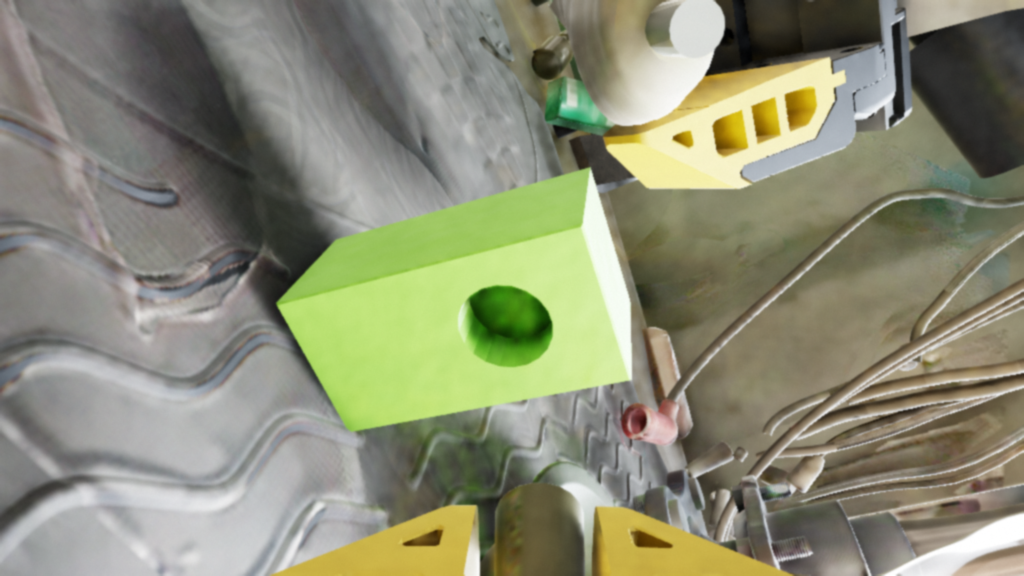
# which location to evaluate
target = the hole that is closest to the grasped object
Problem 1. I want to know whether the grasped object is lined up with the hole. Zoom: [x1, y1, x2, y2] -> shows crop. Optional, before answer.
[280, 146, 710, 576]
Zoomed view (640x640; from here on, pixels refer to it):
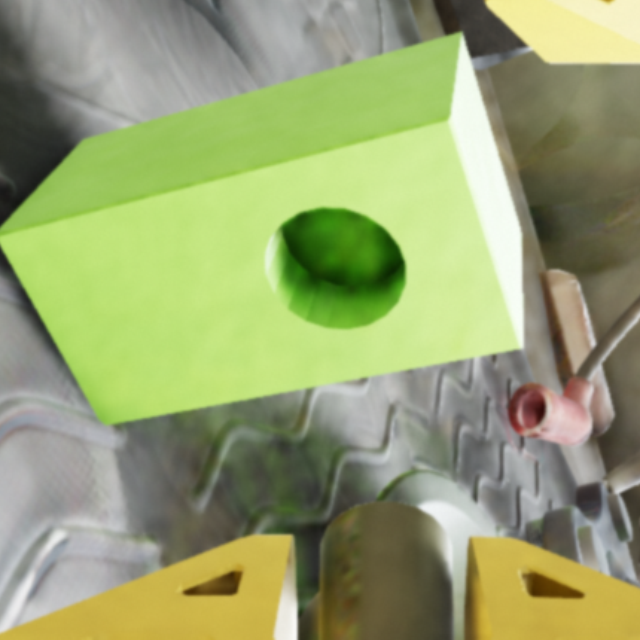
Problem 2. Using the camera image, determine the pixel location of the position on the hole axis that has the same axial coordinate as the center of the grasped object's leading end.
(281, 450)
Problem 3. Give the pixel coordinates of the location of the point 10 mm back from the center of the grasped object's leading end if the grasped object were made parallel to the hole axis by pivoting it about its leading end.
(374, 628)
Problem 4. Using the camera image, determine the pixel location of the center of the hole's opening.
(335, 270)
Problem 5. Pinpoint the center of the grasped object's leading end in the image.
(385, 548)
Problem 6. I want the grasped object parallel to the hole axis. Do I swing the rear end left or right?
left
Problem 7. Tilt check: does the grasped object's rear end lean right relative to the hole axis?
yes
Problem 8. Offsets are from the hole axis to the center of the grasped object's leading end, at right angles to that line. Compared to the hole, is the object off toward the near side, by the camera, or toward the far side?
Toward the far side, 10.3 mm.
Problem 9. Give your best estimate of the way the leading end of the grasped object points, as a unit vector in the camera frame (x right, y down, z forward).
[0.03, -0.44, 0.89]
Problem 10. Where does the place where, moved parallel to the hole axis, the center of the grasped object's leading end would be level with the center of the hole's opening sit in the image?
(413, 351)
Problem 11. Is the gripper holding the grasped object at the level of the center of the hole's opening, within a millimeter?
no
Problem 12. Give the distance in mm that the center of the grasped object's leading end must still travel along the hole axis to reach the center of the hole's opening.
34.5 mm
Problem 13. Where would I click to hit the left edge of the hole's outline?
(265, 255)
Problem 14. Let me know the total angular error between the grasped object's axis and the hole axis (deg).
7.0°
